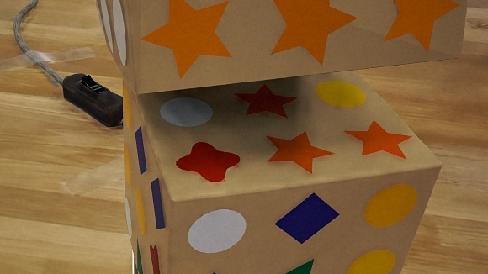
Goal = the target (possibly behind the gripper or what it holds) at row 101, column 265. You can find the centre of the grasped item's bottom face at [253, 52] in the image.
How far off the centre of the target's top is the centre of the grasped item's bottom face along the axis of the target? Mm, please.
15 mm
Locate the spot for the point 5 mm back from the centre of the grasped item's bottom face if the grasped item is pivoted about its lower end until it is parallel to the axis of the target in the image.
[256, 29]
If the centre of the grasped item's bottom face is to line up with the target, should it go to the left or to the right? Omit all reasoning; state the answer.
Right
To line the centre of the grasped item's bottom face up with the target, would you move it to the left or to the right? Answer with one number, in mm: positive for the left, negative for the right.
-4
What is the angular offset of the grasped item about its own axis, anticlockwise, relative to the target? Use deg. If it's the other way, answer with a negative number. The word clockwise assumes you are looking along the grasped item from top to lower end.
-1
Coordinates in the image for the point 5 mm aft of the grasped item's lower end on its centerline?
[253, 27]
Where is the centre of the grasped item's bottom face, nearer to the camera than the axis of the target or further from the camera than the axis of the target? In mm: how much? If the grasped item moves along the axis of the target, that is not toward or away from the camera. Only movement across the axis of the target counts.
6 mm nearer
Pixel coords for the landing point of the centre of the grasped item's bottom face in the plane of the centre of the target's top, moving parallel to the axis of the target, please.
[245, 113]
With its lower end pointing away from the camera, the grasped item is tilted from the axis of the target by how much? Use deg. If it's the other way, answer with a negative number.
-17
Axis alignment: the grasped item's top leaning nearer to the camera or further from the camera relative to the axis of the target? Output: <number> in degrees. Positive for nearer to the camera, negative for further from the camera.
-17
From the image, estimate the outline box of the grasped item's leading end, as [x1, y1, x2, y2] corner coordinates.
[101, 24, 469, 98]
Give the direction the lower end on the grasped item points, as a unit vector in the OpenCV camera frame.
[0.07, 0.93, 0.36]
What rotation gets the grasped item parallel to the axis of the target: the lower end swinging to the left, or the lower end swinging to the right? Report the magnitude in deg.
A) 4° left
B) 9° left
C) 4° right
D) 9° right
B
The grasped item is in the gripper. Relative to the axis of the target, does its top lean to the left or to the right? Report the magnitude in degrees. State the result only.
9° left
